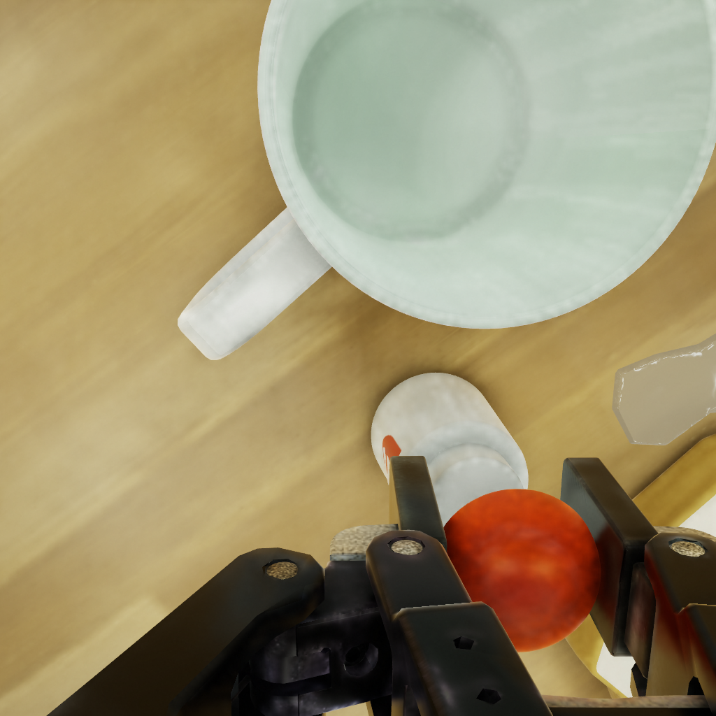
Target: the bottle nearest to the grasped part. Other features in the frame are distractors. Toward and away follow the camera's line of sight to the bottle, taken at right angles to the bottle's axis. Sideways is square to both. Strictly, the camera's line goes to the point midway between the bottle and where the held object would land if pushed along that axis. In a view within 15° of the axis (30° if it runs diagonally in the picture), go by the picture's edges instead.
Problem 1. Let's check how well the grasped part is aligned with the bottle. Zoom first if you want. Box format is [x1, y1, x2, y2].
[360, 420, 650, 710]
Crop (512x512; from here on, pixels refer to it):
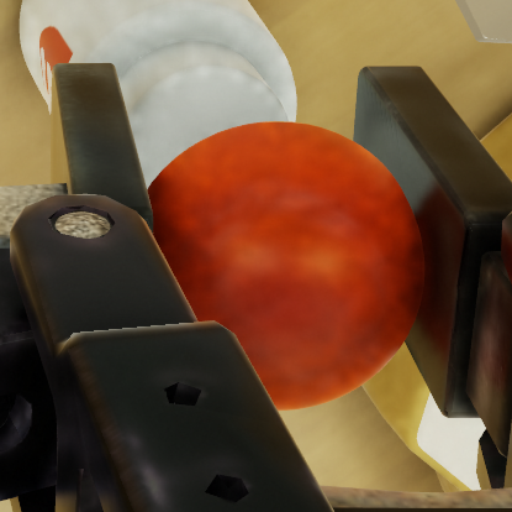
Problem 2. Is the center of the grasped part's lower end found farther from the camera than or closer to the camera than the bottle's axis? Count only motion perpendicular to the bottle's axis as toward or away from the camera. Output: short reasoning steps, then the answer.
Leading end at (268, 250), bottle at (206, 151)
Gap along the axis ≈ 29.0 mm
Pushed straight on, it lands at (199, 137)
Its miss has a component of 16.1 px closer to the camera
Scale that way ≈ 7.4 px/mm
Offset = 16.1 / 7.4 = 2.2 mm
Final answer: Closer
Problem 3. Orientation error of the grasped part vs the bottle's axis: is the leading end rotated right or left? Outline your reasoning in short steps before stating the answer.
Leading end at (268, 250)
10 mm back along its center line: (288, 304)
If it were straight, that would be at (298, 299)
The difference has a component of 10.7 px left
At about 10.38 px/mm, that's 10.7 / 10.38 = 1.0 mm
Its rear end leans asin(1.0 / 10) = 6° that way, so its leading end points right
Final answer: Right
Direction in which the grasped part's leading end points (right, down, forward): [-0.02, -0.28, 0.96]
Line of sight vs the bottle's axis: 28°
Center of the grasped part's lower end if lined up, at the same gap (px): (276, 267)
